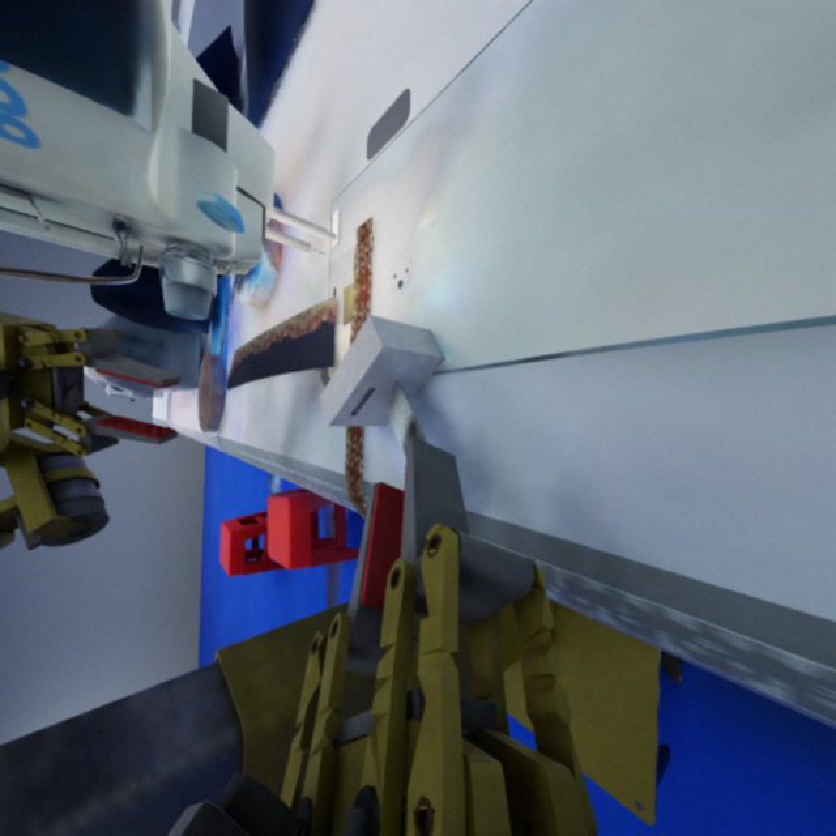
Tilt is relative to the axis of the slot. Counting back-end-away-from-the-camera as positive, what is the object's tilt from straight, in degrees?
-14 degrees

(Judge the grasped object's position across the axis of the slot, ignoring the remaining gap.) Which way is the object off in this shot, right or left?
It's off to the right.

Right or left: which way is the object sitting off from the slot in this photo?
right

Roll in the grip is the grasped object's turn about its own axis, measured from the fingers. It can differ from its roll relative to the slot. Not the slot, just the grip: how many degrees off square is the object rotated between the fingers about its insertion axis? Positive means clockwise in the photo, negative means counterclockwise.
-16°

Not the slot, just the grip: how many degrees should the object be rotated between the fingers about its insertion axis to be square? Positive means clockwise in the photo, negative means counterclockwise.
16°

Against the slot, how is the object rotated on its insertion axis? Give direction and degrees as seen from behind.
Anticlockwise 14°

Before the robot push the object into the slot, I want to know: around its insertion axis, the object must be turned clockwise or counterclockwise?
Clockwise
